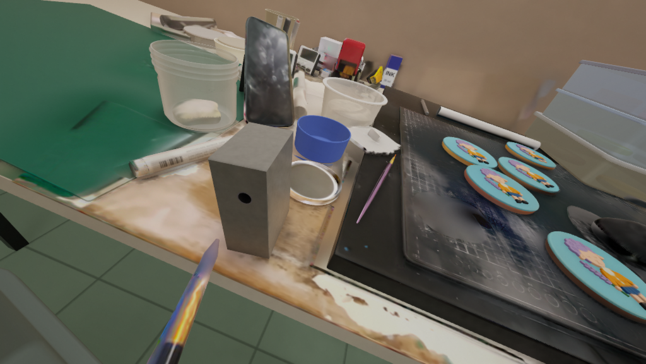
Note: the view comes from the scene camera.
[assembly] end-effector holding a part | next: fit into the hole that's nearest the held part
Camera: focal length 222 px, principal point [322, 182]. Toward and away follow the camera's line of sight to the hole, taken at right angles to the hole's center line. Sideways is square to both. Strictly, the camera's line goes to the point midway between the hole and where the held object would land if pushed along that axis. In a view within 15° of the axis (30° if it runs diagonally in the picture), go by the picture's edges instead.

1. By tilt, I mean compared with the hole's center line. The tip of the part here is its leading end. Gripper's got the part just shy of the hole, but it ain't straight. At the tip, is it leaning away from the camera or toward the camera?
Away
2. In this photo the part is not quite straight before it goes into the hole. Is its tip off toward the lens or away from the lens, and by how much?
Away from the lens, 10°
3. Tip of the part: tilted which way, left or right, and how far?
9° to the left
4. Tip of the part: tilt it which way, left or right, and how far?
9° to the right
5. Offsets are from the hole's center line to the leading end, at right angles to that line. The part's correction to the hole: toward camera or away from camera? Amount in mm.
Toward camera, 7.7 mm.
